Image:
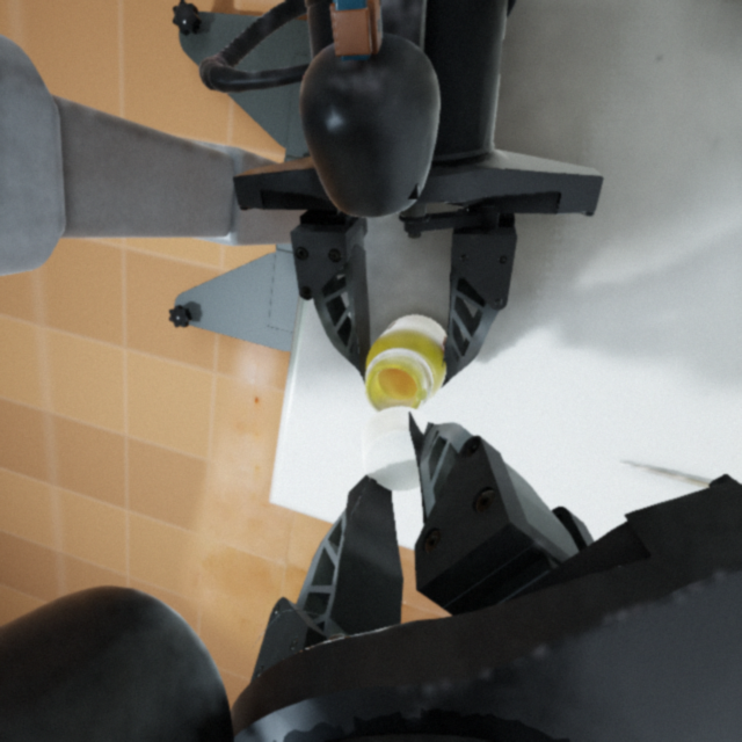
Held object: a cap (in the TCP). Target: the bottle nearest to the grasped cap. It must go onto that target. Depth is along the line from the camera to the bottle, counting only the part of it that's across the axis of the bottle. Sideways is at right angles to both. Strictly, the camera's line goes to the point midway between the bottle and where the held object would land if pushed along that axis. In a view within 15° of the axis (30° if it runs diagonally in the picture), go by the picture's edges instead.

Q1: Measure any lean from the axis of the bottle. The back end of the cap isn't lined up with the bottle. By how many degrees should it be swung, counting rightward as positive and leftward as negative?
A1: -17°
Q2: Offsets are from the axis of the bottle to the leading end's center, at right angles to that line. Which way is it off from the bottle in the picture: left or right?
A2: Right
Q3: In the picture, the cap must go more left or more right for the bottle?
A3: More left
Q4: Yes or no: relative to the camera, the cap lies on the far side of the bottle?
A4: Yes
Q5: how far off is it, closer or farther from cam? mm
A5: farther, 13.8 mm
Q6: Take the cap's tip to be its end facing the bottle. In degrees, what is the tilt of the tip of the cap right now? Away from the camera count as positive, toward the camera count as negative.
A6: -5°
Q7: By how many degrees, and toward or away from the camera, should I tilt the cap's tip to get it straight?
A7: 5 degrees, away from the camera.
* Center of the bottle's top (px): (395, 392)
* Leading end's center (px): (398, 437)
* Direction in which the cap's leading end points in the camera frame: [-0.04, -0.47, 0.88]
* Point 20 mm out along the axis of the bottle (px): (386, 410)
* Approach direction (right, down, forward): [0.22, -0.29, 0.93]
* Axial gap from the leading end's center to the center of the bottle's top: 10.6 mm
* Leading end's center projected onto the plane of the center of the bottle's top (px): (402, 426)
